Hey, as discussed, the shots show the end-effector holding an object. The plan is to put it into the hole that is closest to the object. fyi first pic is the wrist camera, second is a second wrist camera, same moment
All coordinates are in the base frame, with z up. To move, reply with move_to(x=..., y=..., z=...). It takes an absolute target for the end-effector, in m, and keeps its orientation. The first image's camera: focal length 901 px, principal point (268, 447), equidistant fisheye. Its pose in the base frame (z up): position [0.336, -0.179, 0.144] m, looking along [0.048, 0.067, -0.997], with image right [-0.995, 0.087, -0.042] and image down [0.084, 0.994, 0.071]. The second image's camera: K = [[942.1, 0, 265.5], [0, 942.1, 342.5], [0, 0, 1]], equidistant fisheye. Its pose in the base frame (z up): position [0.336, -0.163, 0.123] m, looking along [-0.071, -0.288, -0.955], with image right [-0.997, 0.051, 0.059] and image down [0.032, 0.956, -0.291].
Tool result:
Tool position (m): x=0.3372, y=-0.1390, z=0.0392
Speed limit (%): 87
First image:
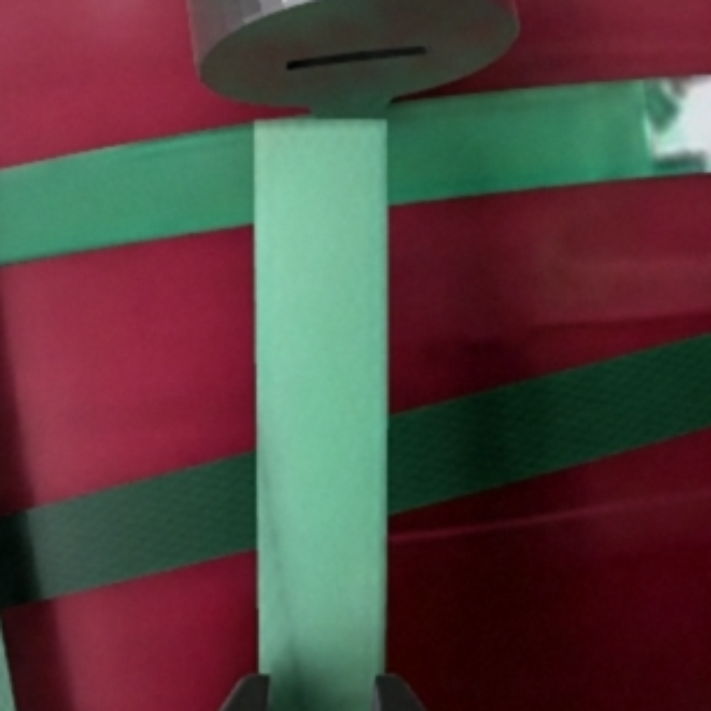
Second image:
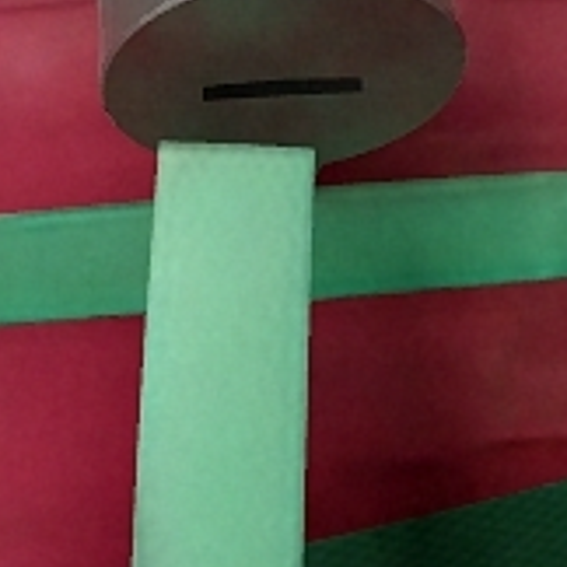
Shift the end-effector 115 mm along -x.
move_to(x=0.2222, y=-0.1390, z=0.0392)
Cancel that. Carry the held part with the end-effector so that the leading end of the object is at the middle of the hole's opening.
move_to(x=0.3313, y=-0.1482, z=0.0360)
